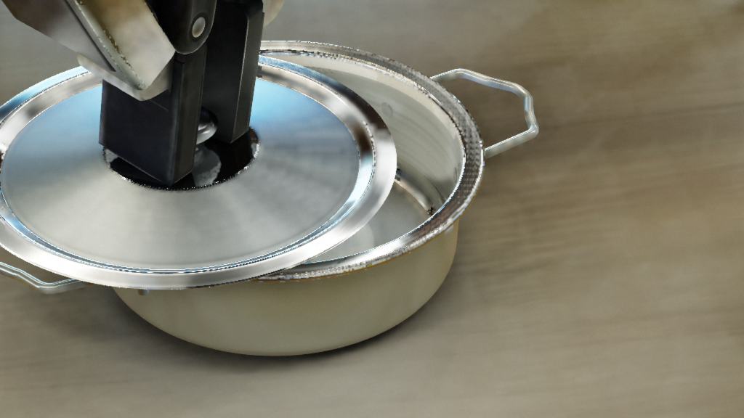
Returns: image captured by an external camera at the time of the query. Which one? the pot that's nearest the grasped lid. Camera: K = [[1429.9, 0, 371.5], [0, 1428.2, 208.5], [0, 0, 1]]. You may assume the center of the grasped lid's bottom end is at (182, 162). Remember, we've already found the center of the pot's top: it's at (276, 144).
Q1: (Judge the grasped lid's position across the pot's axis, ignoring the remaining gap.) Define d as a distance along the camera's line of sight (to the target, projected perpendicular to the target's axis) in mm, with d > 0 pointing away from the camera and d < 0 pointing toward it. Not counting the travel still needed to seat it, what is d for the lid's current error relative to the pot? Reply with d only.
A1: -12.2
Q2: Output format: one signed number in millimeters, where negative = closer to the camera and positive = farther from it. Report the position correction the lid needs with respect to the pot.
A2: 12.2
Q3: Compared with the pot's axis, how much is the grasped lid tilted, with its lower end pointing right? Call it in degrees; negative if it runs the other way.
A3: 0
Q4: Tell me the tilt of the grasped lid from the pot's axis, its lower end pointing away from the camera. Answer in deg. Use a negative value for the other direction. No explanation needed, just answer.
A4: -1
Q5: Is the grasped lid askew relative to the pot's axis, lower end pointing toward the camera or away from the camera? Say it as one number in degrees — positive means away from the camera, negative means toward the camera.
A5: -1
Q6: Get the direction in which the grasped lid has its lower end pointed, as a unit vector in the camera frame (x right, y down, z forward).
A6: [-0.03, 0.81, 0.58]
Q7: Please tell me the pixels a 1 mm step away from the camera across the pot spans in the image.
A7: 2.3
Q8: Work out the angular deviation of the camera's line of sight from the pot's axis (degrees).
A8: 56°
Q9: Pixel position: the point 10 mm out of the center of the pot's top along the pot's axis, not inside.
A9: (276, 108)
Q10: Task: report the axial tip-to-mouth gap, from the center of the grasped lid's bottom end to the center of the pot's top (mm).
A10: 4.2 mm
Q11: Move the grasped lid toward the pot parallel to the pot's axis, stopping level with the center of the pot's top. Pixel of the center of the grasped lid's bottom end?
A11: (183, 177)
